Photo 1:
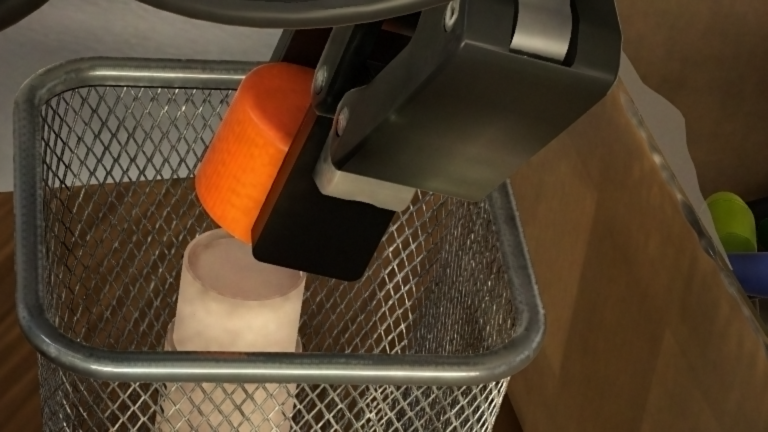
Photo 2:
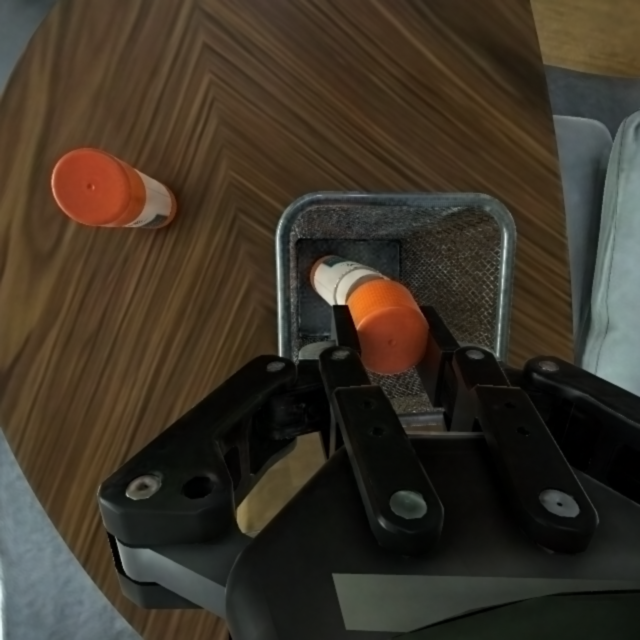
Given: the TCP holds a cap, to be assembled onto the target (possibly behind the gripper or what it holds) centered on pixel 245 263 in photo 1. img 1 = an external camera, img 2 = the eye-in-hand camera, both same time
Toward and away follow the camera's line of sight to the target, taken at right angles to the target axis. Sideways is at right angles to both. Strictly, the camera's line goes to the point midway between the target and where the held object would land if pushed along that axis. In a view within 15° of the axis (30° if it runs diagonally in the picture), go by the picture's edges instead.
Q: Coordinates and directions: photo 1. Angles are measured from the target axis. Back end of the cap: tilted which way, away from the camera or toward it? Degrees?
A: Toward the camera, 4°
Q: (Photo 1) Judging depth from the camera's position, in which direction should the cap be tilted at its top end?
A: Away from the camera's position
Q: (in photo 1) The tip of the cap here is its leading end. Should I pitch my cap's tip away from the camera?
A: No.
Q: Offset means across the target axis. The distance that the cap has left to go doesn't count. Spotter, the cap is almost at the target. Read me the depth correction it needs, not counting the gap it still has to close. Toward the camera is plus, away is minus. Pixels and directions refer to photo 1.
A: -1 mm
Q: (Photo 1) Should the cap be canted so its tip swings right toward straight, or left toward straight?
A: Right
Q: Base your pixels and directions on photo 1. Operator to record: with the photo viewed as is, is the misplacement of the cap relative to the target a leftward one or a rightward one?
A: Rightward
